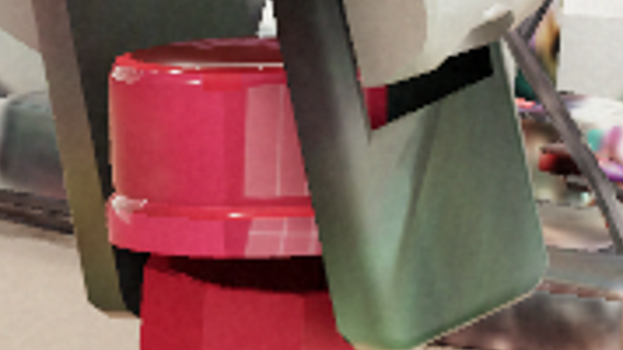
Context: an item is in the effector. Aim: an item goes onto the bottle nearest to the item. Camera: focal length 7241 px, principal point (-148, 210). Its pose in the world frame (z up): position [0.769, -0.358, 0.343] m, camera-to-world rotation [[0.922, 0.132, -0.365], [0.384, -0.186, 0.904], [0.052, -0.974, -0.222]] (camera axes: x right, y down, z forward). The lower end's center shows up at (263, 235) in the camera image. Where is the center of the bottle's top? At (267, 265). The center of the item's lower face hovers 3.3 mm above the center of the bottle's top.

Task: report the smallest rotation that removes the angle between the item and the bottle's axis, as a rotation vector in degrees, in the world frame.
[3, 6, 0]
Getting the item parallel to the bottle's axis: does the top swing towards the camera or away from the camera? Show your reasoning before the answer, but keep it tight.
If it were straight, the item would be seen about 77° from end-on
It's seen about 82° from end-on
Its top leans 82 - 77 = 5° away from the camera, so its lower end points towards the camera
Answer: towards
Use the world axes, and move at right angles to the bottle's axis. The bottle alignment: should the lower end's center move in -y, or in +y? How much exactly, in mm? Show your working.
Move right ≈ 0.6 mm, along [0.95, 0.32, 0.00]
Move away from the camera ≈ 1.5 mm, along [-0.32, 0.95, 0.00]
y: 0.6 × 0.32 + 1.5 × 0.95 = 1.6 mm
Answer: 1.6 mm +y
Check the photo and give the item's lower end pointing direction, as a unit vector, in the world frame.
[0.11, -0.05, -0.99]
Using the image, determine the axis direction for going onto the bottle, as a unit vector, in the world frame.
[0.00, 0.00, -1.00]
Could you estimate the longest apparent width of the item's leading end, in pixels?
309
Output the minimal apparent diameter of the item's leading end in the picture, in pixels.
43
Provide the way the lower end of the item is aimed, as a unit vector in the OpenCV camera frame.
[0.03, 0.99, 0.13]
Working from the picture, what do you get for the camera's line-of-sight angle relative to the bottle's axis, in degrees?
77
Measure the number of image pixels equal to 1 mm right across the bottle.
10.6
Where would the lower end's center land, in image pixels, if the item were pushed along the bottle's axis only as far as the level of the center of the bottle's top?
(261, 268)
